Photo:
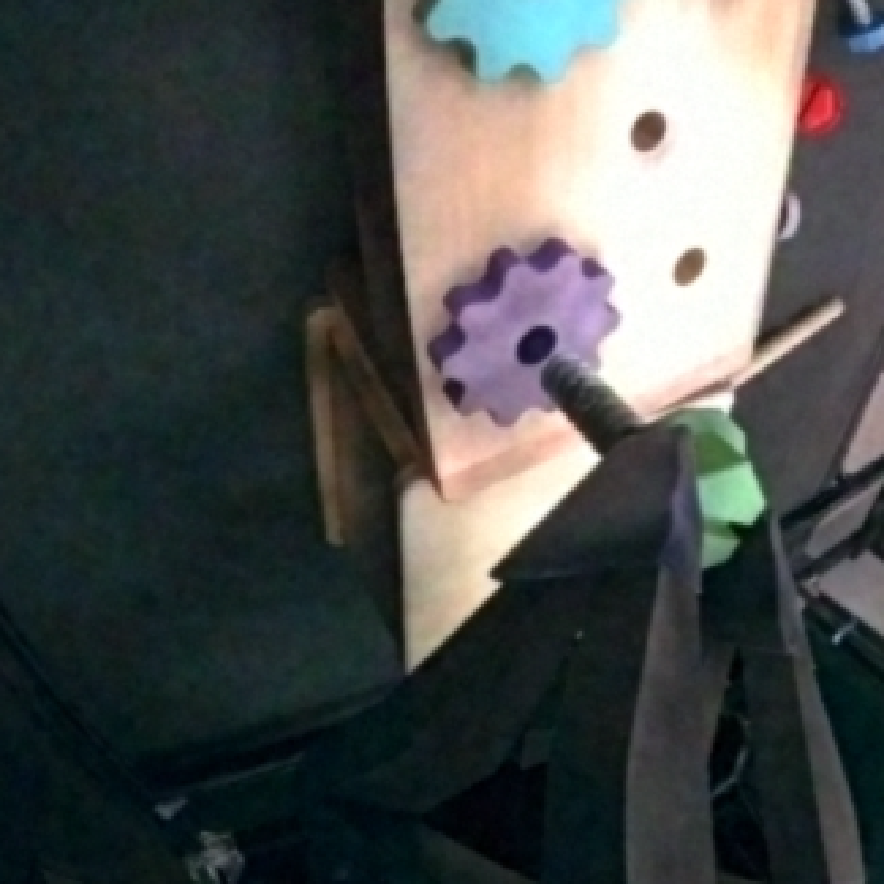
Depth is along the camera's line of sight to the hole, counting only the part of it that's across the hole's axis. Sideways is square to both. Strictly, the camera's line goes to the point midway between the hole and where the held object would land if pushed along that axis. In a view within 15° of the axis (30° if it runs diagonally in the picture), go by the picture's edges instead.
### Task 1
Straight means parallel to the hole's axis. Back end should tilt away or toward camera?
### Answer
away
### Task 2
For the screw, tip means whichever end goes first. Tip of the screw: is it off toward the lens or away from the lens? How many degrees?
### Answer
Away from the lens, 11°
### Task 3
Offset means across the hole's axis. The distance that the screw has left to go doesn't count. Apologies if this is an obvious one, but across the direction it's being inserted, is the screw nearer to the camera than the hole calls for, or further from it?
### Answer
nearer
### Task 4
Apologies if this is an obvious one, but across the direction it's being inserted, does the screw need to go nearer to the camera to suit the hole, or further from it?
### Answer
further
